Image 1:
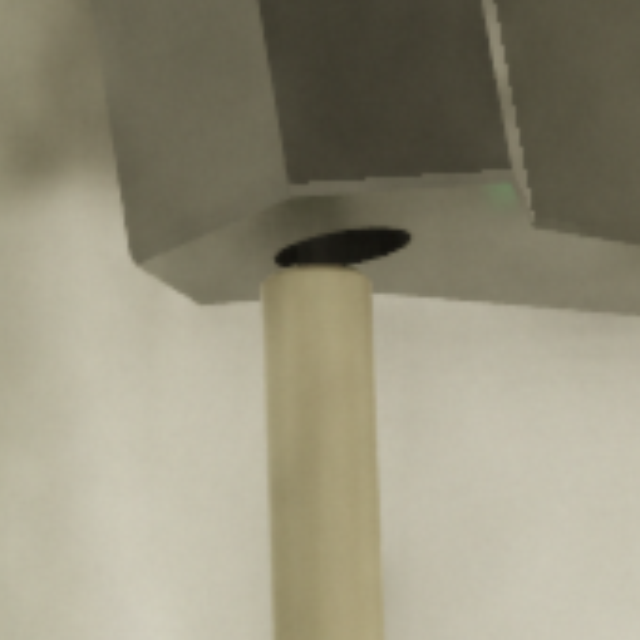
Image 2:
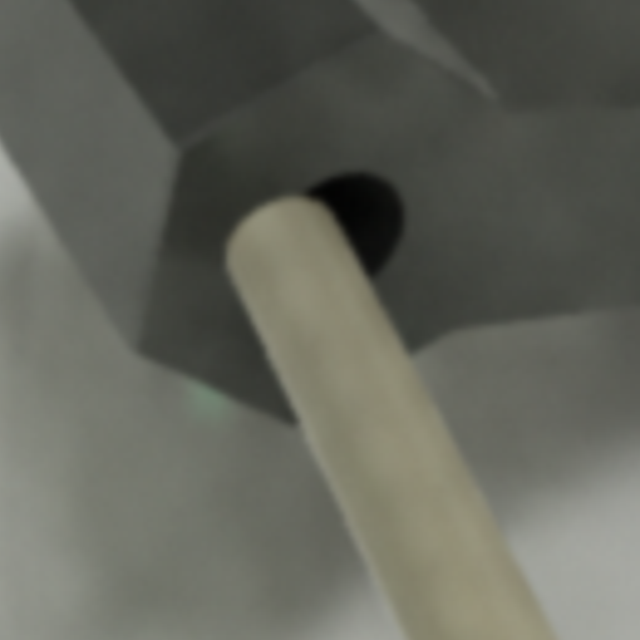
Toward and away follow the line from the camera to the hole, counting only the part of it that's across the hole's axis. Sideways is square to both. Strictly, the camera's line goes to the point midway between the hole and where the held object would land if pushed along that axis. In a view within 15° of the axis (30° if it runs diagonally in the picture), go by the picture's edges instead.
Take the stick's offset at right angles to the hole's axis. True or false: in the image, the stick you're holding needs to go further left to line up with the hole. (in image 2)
False

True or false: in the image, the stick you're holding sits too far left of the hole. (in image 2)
True

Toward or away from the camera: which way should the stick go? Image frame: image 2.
Away from the camera

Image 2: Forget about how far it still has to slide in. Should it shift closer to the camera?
No

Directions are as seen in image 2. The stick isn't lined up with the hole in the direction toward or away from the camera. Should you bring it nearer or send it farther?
Farther

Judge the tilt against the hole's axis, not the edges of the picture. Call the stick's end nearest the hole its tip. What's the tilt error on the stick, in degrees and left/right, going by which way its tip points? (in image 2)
7° right

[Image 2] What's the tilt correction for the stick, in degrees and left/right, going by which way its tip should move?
7° left

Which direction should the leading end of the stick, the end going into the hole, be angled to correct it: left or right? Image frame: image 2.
left
